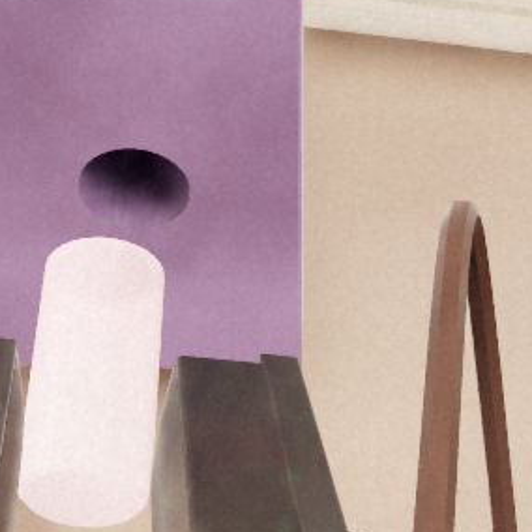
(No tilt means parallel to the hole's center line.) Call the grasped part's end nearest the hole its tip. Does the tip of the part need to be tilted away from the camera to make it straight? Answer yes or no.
yes

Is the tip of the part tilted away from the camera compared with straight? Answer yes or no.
no

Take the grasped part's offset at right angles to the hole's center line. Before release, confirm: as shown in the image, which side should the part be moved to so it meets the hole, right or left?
Right

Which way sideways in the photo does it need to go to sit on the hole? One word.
right

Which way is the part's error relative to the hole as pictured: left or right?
Left

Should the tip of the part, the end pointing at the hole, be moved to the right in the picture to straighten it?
Yes

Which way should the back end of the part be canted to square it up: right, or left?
It should be canted left.

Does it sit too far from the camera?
No.

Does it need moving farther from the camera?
Yes.

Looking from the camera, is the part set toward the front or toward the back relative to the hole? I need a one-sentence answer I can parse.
It is set toward the front.
